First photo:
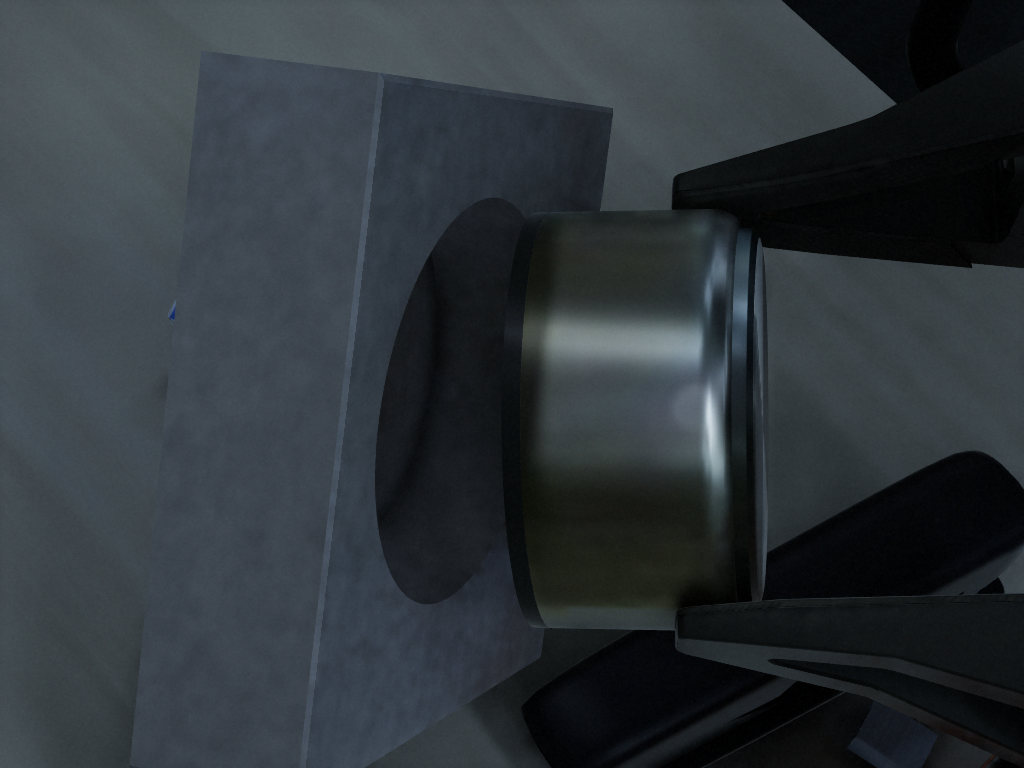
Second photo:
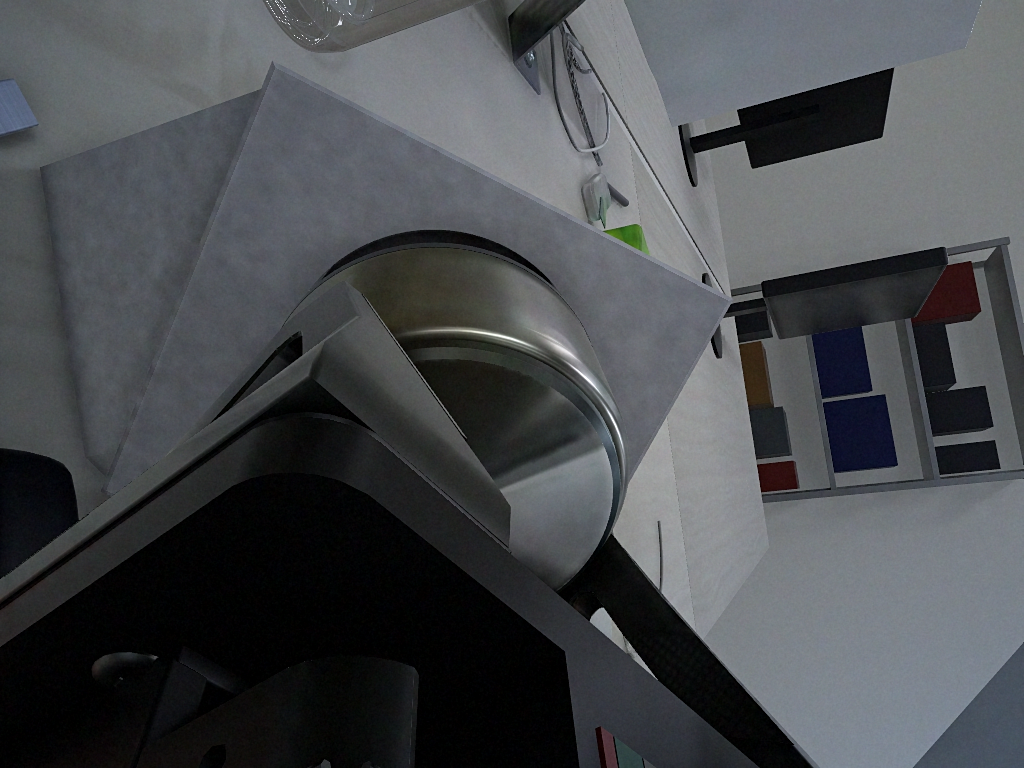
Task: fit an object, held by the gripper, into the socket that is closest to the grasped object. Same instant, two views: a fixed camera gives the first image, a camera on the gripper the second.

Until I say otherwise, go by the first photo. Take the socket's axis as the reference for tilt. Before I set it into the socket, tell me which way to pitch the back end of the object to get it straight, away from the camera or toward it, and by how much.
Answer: Toward the camera by 10.6°
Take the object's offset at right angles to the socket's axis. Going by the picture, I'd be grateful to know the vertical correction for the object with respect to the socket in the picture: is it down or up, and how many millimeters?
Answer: Up, 1 mm
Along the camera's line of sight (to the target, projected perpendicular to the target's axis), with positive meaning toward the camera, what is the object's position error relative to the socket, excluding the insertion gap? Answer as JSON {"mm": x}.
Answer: {"mm": 1}
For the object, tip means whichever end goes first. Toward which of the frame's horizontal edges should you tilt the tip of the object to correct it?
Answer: Toward the top edge
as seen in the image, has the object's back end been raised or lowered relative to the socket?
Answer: it's been raised.
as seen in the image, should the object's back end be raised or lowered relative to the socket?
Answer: it should be lowered.
